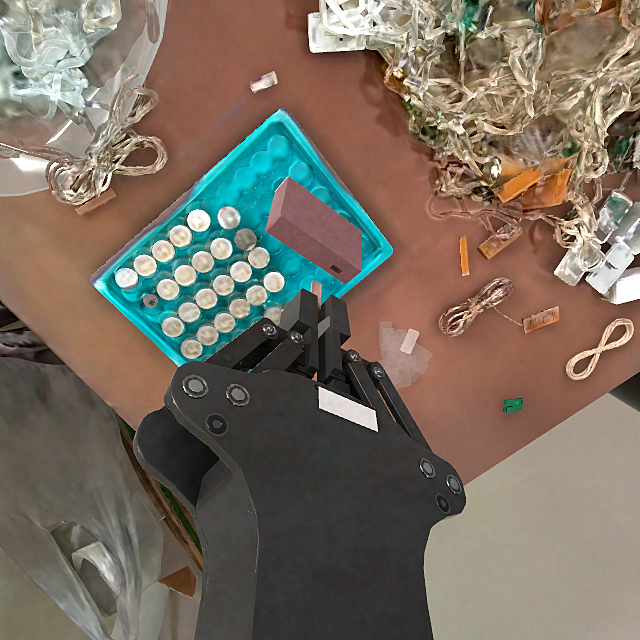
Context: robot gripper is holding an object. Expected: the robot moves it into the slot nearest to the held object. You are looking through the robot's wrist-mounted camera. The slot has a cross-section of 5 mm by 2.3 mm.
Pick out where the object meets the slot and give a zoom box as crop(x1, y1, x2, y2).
crop(270, 230, 370, 330)
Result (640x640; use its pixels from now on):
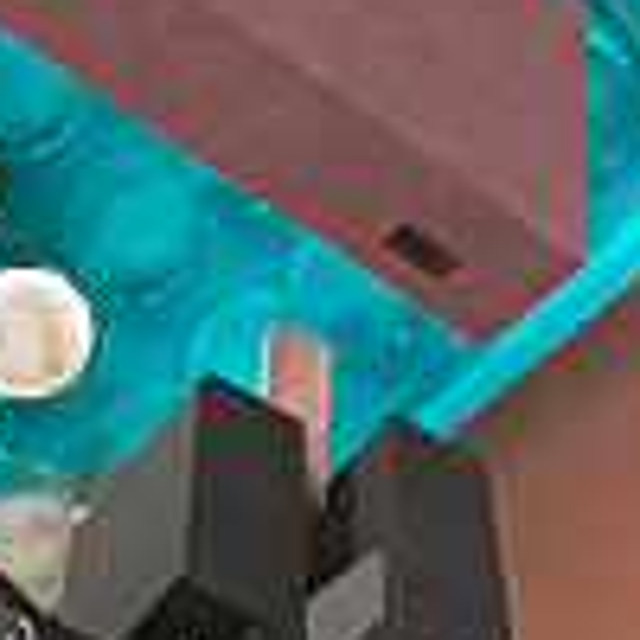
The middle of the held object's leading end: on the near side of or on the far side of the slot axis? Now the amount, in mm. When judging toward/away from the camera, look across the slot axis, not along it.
far side, 4.8 mm
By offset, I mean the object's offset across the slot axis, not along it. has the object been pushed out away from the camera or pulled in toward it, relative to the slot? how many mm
pushed out away from the camera, 4.8 mm
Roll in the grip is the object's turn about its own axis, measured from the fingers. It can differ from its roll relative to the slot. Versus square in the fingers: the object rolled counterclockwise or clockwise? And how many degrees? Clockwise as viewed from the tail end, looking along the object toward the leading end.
Can't tell exactly from this view: probably between 2° counterclockwise and 32° counterclockwise. A closer look or another angle would help.
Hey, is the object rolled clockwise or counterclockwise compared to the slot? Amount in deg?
Can't tell exactly from this view: somewhere between 1° counterclockwise and 31° counterclockwise. A closer look or another angle would help.
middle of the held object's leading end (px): (298, 339)
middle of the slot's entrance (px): (423, 252)
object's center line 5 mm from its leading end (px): (294, 391)
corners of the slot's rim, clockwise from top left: (382, 242), (405, 221), (464, 262), (441, 282)
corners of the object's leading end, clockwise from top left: (272, 320), (333, 341), (324, 357), (263, 337)
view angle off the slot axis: 41°
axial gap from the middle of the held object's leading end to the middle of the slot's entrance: 3.8 mm
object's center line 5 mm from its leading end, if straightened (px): (292, 393)
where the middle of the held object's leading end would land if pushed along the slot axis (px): (302, 298)
